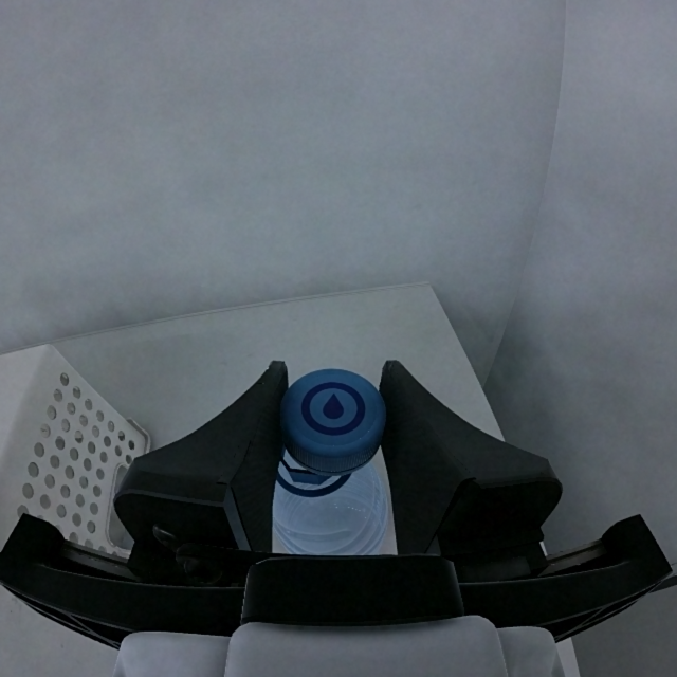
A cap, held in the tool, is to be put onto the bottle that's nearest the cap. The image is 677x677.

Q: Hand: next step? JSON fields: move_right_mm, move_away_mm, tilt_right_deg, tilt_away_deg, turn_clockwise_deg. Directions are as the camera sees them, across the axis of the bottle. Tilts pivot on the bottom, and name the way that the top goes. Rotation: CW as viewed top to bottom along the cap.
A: {"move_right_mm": -8.6, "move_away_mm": 5.2, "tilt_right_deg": -6, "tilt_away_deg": 2, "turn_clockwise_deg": 0}
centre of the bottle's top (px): [308, 442]
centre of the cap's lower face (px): [331, 430]
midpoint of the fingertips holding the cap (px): [332, 391]
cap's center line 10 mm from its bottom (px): [333, 413]
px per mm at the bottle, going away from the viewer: 2.5
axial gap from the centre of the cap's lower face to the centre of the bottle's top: 13.5 mm
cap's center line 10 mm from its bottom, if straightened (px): [329, 413]
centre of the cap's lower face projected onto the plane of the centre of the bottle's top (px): [335, 449]
